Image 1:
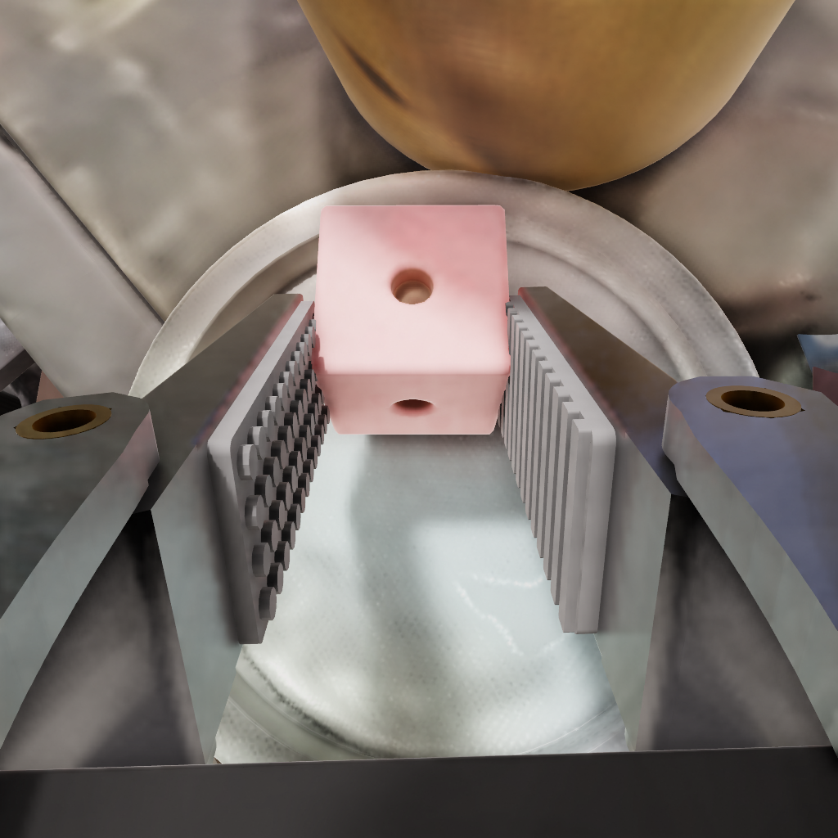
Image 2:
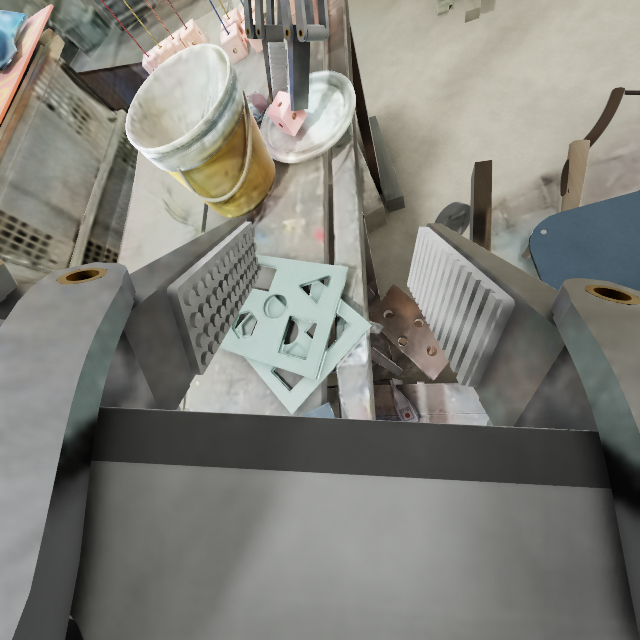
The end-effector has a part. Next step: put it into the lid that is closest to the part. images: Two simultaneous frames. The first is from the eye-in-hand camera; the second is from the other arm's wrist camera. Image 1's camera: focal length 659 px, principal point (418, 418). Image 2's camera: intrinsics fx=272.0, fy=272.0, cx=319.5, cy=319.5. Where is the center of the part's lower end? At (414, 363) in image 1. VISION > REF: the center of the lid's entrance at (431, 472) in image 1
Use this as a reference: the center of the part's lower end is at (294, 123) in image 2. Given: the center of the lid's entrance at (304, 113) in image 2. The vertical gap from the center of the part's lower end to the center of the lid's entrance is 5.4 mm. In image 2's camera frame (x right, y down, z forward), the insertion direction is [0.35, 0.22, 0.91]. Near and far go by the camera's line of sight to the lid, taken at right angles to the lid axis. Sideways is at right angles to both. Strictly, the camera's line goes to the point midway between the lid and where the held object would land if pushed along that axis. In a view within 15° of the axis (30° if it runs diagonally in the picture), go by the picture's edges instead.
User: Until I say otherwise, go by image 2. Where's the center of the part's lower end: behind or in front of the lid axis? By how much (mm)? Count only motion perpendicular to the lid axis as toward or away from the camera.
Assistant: 12 mm in front

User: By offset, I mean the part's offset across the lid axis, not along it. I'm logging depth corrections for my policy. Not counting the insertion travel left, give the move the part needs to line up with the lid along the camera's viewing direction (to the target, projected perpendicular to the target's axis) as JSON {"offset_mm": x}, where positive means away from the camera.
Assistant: {"offset_mm": 12}

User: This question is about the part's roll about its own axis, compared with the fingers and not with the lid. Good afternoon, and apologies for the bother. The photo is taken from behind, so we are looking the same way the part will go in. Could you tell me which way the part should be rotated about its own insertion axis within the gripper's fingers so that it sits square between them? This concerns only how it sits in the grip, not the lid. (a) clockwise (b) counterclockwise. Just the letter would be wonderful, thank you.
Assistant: b

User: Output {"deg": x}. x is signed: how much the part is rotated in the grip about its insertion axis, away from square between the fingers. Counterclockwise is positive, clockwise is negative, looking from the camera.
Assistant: {"deg": -2}

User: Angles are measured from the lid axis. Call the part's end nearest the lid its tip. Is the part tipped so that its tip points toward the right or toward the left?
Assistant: Its tip points toward the right.

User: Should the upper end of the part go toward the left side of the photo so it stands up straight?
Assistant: No
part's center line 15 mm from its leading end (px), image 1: (413, 327)
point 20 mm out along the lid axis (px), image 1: (423, 456)
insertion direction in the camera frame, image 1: [0.09, 0.21, 0.97]
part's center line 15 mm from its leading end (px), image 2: (287, 114)
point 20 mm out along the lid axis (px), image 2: (297, 98)
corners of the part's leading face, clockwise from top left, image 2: (293, 110), (308, 114), (295, 137), (280, 131)
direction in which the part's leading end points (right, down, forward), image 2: [0.49, 0.16, 0.86]
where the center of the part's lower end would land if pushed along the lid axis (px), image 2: (295, 127)
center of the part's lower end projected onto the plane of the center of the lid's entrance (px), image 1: (417, 371)

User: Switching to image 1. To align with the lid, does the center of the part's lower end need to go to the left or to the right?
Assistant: right

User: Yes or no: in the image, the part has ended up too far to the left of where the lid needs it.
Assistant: Yes

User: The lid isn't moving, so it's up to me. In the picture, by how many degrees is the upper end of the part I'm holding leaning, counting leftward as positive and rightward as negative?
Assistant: -5°
